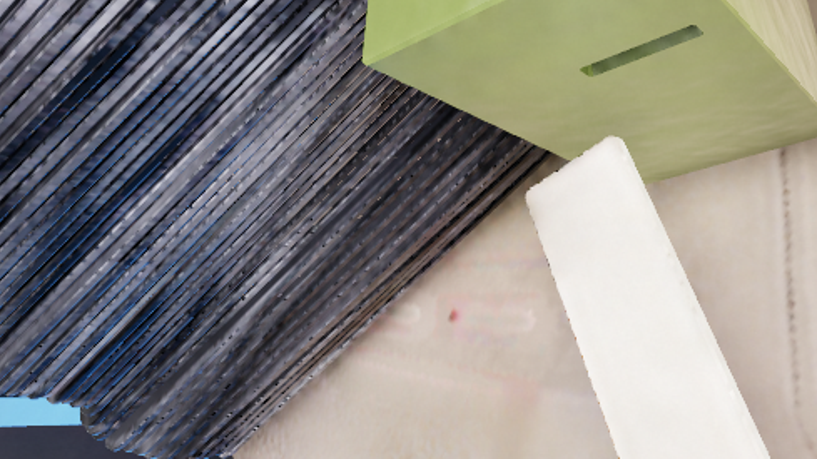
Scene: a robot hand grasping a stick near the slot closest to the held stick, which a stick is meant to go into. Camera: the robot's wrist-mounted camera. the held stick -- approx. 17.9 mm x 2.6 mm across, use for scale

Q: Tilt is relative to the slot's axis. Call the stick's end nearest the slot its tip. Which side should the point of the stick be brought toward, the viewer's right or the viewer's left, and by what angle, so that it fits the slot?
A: The viewer's right, 18°

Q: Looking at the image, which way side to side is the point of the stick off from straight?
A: Left
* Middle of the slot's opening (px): (639, 52)
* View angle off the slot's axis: 60°

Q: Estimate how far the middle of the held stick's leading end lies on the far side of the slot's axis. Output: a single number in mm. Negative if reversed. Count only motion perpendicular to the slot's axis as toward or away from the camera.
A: 12.7
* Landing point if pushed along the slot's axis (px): (566, 99)

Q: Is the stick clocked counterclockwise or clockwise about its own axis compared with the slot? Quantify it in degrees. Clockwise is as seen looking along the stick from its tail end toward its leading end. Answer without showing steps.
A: 0°
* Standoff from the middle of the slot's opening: 10.9 mm
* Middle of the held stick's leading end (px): (570, 164)
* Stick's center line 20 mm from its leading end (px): (622, 289)
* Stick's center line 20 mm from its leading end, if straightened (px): (578, 301)
